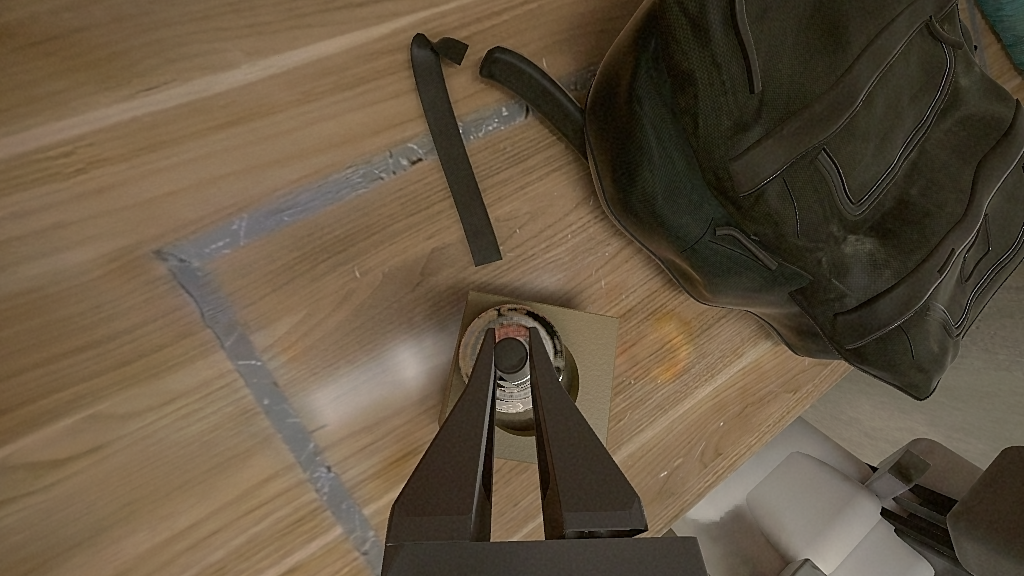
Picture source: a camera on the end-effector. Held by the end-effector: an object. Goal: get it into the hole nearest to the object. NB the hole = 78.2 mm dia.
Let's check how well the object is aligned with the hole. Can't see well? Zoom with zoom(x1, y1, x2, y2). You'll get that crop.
zoom(410, 200, 690, 480)
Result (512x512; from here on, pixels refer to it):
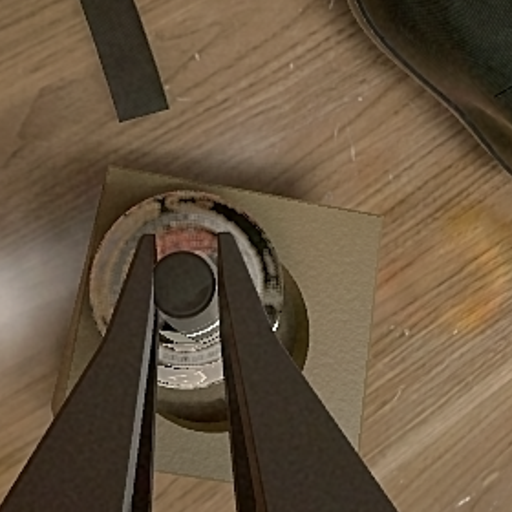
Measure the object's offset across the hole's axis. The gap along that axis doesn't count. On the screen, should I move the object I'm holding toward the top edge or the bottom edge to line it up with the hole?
bottom
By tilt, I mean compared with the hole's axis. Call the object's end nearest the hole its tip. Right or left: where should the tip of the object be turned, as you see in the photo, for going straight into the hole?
left
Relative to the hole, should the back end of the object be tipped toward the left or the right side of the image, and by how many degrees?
Toward the right side, 7 degrees
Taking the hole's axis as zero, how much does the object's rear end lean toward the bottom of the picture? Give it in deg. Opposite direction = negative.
1
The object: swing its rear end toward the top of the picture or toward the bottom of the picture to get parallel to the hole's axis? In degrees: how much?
Up, 1°
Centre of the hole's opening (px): [215, 330]
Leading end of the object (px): [186, 286]
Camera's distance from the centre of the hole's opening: 27.1 cm
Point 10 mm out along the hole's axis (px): [219, 331]
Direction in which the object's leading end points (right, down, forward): [0.01, 0.19, 0.98]
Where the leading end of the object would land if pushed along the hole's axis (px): [184, 287]
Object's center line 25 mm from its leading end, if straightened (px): [193, 285]
